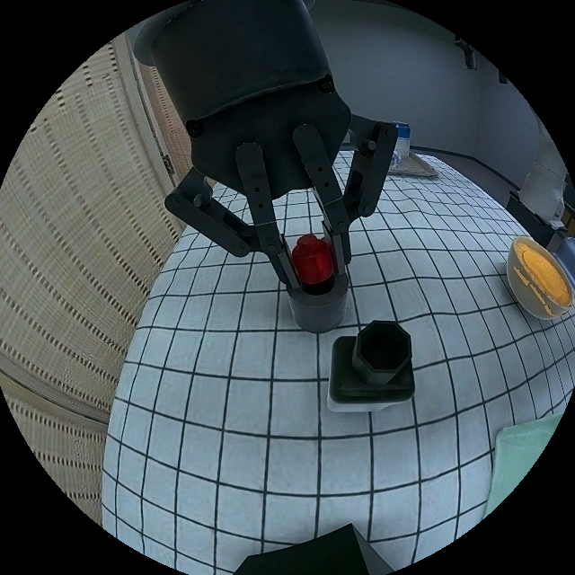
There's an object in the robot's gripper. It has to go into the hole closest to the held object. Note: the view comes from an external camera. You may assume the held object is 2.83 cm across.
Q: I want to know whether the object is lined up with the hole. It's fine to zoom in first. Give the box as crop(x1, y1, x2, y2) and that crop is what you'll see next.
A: crop(270, 220, 370, 320)
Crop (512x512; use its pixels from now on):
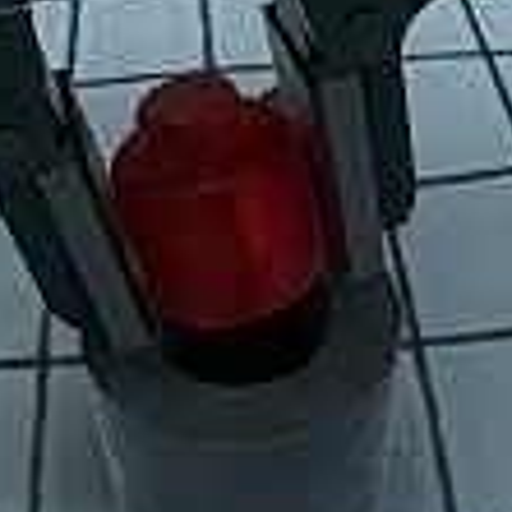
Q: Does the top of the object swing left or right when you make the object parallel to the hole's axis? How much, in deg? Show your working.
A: Bottom at [235, 265]
30 mm back along its center line: [183, 97]
If it were straight, that would be at [222, 109]
The difference has a component of 37.9 px left
At about 7.39 px/mm, that's 37.9 / 7.39 = 5.1 mm
Its top leans asin(5.1 / 30) = 10° that way, so its bottom points right
So: right, 10 deg
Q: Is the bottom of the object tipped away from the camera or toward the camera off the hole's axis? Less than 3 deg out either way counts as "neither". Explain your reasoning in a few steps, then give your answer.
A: If it were straight, the object would be seen about 44° from end-on
It's seen about 53° from end-on
Its top leans 53 - 44 = 9° away from the camera, so its bottom points toward the camera
So: toward
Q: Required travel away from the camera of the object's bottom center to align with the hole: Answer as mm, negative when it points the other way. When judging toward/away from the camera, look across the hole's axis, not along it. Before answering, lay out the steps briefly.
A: Bottom at [235, 265], hole at [240, 311]
Gap along the axis ≈ 7.6 mm
Pushed straight in, it lands at [237, 298]
Its miss has a component of 12.8 px away from the camera
Scale that way ≈ 4.73 px/mm
Offset = 12.8 / 4.73 = 2.7 mm
So: -2.7
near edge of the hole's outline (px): [245, 386]
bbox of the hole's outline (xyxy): [146, 245, 333, 385]
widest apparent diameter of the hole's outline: 187 px
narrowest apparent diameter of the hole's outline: 140 px
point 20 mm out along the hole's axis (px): [233, 218]
